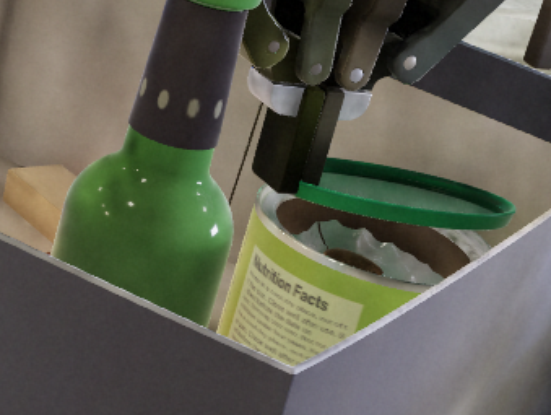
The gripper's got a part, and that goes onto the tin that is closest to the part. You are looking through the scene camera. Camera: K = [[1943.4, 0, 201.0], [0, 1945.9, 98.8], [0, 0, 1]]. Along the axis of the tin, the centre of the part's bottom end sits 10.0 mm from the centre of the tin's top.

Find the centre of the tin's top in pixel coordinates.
[377, 228]
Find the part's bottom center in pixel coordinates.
[385, 200]
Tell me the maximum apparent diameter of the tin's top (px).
254 px
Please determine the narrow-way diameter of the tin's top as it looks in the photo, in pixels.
86 px
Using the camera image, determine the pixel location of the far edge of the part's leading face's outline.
[393, 183]
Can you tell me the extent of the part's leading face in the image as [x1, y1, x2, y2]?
[263, 171, 509, 231]
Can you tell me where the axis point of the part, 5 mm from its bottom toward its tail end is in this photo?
[388, 186]
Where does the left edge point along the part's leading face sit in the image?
[263, 176]
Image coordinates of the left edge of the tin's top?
[257, 189]
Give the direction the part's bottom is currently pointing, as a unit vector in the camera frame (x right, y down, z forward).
[-0.17, 0.98, 0.12]
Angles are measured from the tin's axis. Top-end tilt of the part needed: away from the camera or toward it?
The top end needs tilting 10° toward the camera.
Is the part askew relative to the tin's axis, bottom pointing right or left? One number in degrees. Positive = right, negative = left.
7
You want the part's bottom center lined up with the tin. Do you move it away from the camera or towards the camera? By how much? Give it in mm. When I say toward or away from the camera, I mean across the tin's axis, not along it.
towards, 1.1 mm
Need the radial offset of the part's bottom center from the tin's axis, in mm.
1.2 mm
